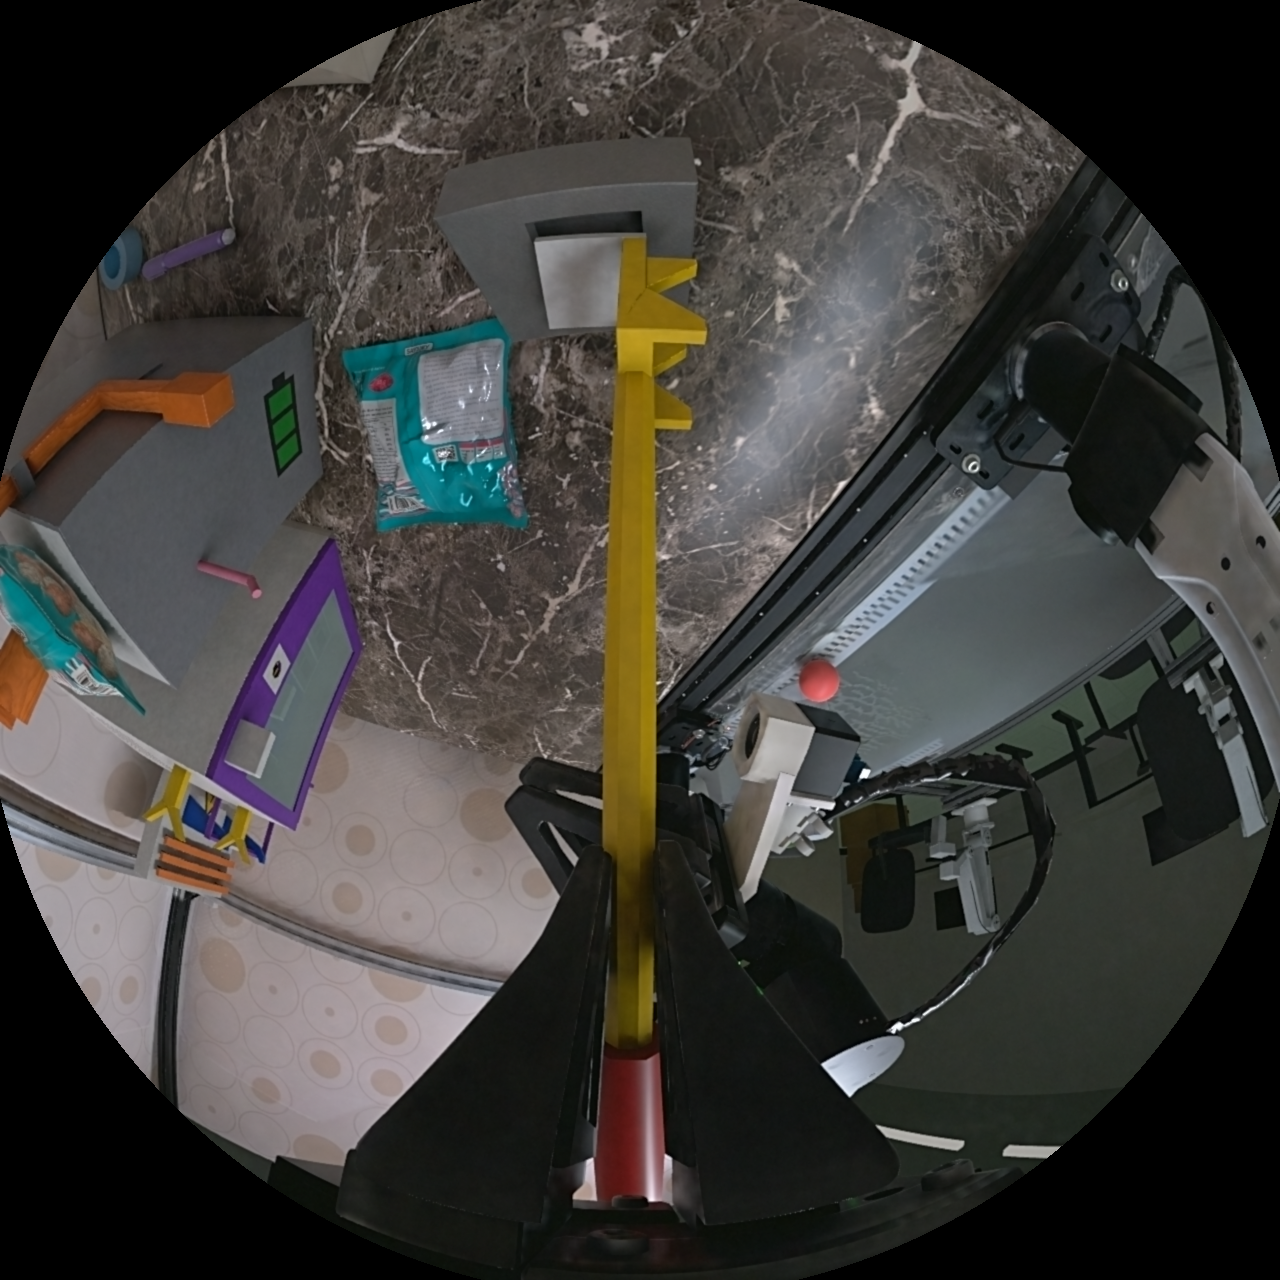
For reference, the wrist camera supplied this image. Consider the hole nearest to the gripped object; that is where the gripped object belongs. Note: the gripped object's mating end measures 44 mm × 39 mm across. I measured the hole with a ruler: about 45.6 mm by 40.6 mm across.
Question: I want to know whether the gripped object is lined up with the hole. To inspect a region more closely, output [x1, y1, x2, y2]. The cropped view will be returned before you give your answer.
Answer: [200, 70, 880, 750]
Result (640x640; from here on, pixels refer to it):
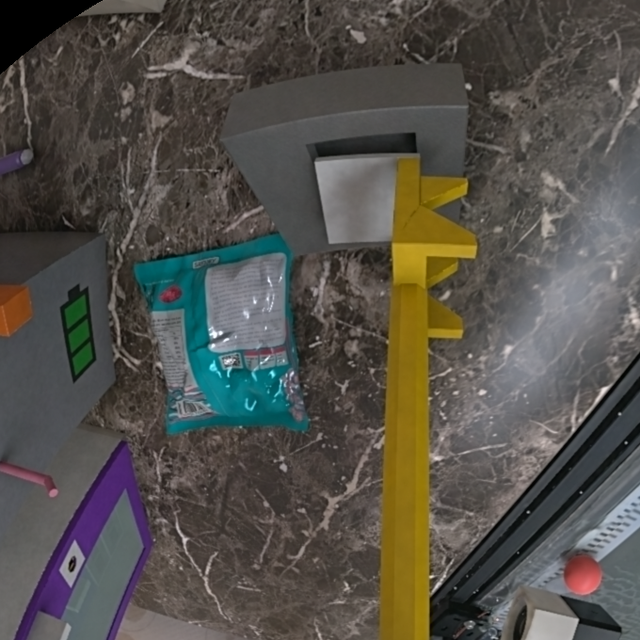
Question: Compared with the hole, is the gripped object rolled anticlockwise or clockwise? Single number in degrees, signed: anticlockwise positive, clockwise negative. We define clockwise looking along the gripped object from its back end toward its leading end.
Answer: -3
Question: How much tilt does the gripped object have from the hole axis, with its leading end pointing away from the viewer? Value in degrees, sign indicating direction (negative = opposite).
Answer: 19
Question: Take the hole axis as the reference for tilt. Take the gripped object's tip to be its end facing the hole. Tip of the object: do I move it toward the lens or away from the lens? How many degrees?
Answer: Toward the lens, 19°
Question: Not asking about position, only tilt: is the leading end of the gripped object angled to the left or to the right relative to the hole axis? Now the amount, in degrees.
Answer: right, 4°
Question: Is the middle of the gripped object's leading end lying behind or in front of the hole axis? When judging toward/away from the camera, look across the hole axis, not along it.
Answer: behind
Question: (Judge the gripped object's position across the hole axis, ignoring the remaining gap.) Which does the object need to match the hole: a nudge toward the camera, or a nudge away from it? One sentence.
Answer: It needs a nudge toward the camera.
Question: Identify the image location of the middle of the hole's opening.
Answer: [367, 172]
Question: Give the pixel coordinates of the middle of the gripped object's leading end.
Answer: [370, 197]
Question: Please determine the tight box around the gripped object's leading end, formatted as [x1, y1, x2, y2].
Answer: [315, 153, 419, 238]
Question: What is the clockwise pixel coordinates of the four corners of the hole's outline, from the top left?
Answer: [305, 144], [415, 132], [419, 200], [330, 208]
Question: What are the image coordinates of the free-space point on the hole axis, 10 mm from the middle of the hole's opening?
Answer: [367, 189]
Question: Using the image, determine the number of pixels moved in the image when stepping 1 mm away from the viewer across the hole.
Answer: 1.5
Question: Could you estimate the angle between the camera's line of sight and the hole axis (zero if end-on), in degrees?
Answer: 47°
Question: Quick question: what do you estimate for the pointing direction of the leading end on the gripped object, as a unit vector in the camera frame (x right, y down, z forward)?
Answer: [0.01, -0.98, 0.22]
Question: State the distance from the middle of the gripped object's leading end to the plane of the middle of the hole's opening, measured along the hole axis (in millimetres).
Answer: 10 mm
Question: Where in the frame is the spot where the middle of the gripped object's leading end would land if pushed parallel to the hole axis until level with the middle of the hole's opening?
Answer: [370, 180]
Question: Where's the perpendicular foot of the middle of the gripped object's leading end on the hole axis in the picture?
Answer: [367, 190]
